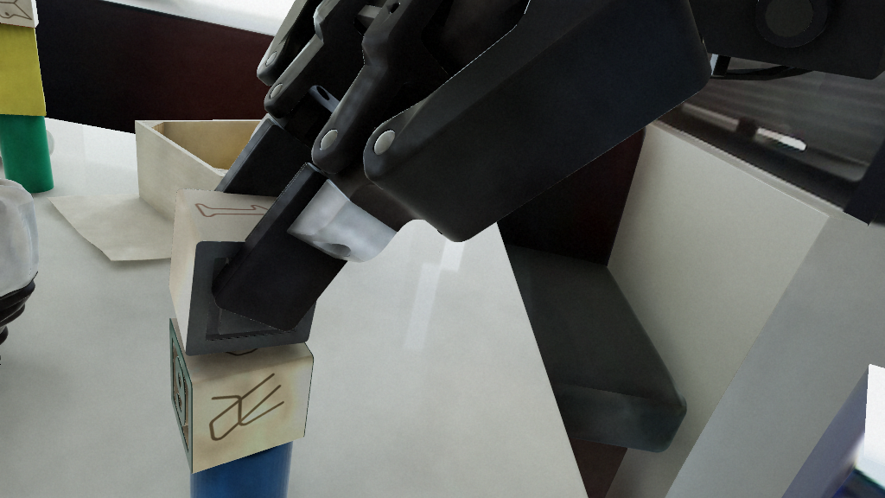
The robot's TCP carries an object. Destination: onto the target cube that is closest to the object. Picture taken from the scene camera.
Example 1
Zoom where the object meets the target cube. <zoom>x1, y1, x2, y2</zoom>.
<zoom>140, 120, 440, 420</zoom>
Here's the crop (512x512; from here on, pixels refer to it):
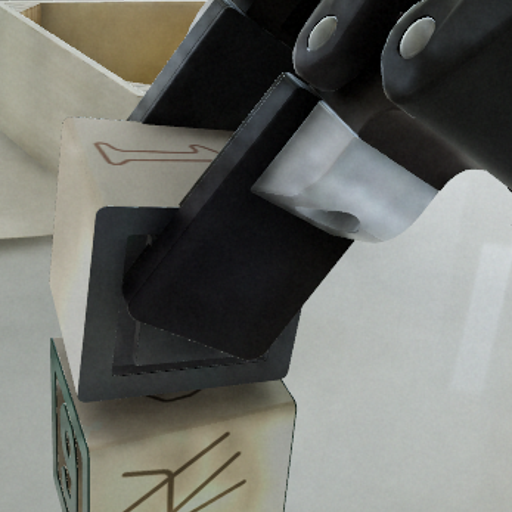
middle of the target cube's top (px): (172, 368)
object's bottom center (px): (166, 333)
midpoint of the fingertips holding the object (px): (163, 265)
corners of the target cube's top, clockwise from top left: (48, 334), (237, 305), (299, 402), (86, 453)
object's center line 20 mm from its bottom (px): (183, 224)
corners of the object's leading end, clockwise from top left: (48, 287), (232, 280), (287, 379), (76, 404)
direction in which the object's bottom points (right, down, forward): [-0.29, 0.88, 0.37]
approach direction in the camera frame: [-0.20, 0.89, 0.41]
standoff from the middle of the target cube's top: 0.4 cm
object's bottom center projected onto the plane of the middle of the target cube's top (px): (165, 351)

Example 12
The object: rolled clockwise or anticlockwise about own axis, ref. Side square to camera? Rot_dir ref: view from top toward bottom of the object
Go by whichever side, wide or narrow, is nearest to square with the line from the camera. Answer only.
anticlockwise

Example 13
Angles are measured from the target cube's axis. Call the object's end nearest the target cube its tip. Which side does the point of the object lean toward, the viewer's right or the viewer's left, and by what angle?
The viewer's left, 6°

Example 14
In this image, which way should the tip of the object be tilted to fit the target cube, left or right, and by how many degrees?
Right, 6 degrees

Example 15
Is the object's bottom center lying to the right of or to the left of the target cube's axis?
left

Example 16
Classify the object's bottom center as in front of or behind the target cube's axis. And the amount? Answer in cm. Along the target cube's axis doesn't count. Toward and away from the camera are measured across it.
0.5 cm behind

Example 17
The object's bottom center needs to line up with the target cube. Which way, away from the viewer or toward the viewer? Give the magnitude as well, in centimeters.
0.5 cm toward

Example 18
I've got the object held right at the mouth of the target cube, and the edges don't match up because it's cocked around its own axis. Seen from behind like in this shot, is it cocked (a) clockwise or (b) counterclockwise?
a

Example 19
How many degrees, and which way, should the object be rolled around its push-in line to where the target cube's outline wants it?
2° counterclockwise.
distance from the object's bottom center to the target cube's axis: 0.5 cm
